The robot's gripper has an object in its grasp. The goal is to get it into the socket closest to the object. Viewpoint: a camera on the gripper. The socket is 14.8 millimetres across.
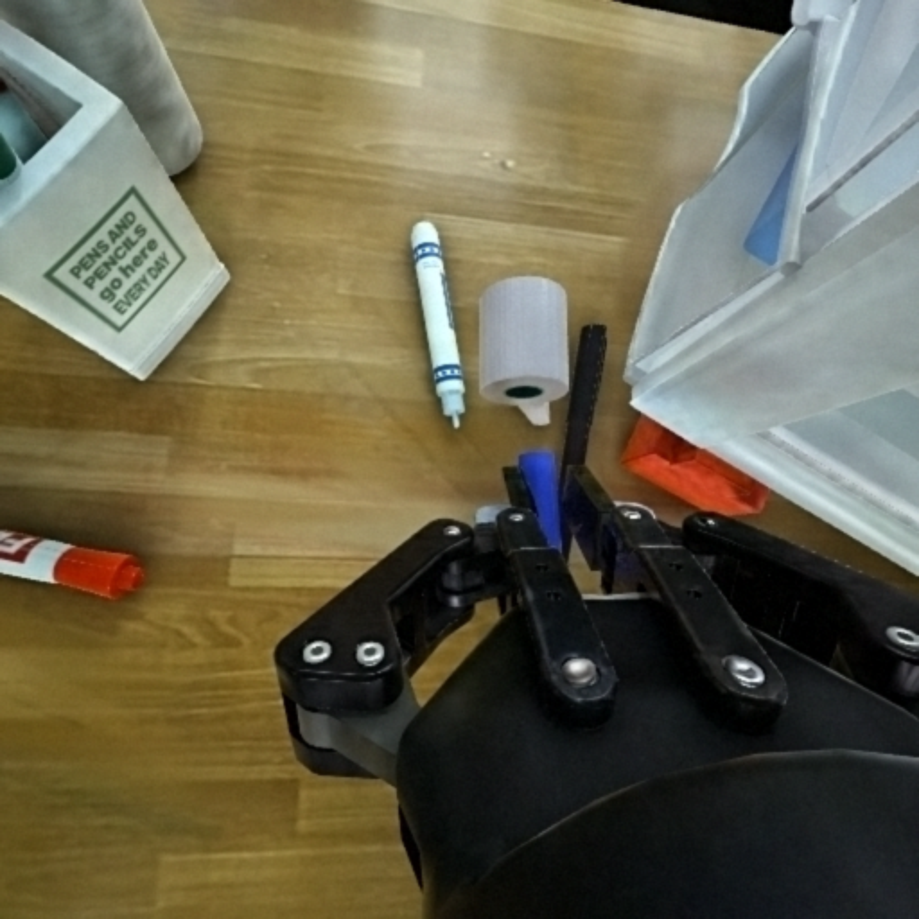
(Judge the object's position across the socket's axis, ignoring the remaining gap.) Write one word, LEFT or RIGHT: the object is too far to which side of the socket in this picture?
RIGHT
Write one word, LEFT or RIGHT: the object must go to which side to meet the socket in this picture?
LEFT
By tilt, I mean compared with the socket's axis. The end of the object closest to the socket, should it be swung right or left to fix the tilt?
It should be swung right.
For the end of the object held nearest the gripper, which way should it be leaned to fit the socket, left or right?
left
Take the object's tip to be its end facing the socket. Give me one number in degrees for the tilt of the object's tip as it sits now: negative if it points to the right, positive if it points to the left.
+3°
